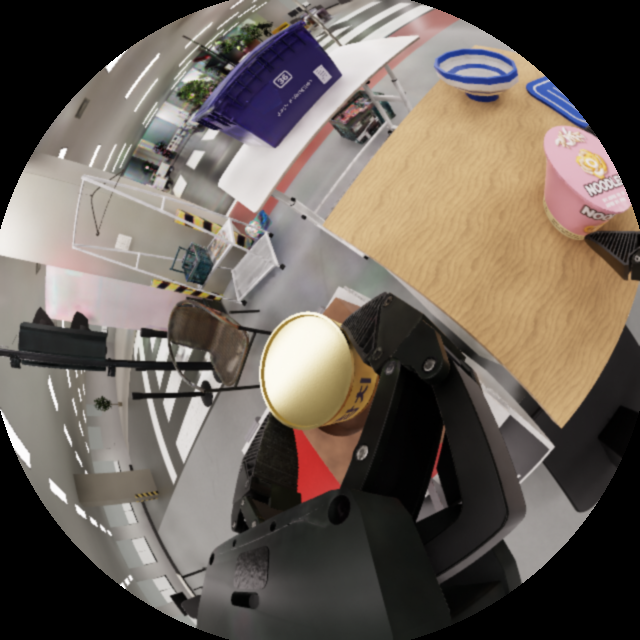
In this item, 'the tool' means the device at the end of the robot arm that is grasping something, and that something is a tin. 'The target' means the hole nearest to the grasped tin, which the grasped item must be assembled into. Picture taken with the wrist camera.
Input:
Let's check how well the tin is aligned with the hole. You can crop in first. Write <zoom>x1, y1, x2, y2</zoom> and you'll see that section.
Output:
<zoom>250, 290, 460, 500</zoom>
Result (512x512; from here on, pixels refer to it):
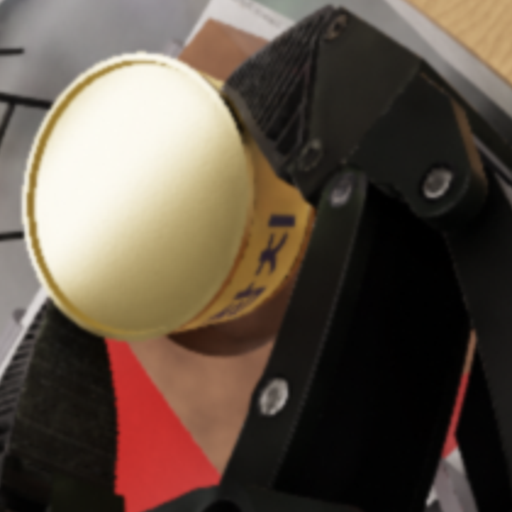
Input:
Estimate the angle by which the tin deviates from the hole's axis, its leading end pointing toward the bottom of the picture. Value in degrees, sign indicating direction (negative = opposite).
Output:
7
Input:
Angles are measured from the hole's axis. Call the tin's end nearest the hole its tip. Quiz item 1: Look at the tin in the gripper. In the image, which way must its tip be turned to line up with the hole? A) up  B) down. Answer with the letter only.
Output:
A
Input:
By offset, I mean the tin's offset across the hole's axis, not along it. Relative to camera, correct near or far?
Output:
Far
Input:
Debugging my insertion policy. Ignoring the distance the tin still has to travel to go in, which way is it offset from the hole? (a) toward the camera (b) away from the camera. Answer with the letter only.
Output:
a
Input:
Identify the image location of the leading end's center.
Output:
(201, 203)
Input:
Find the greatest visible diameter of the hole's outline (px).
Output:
220 px
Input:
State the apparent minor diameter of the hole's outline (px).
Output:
188 px
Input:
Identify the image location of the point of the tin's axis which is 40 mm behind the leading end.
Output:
(117, 195)
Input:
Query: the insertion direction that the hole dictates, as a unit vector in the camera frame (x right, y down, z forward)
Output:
[0.59, 0.12, 0.80]
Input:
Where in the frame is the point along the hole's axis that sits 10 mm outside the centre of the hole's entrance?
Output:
(189, 254)
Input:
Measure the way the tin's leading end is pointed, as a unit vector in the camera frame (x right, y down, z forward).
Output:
[0.58, 0.24, 0.78]
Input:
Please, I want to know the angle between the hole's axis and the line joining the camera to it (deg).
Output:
34 deg
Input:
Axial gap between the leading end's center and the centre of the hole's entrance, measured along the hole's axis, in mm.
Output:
11.7 mm
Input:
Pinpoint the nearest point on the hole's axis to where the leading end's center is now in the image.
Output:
(186, 255)
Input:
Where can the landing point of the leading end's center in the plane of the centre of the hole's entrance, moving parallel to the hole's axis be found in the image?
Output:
(221, 201)
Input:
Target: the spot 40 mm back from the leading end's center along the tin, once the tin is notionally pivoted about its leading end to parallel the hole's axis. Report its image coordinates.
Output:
(115, 213)
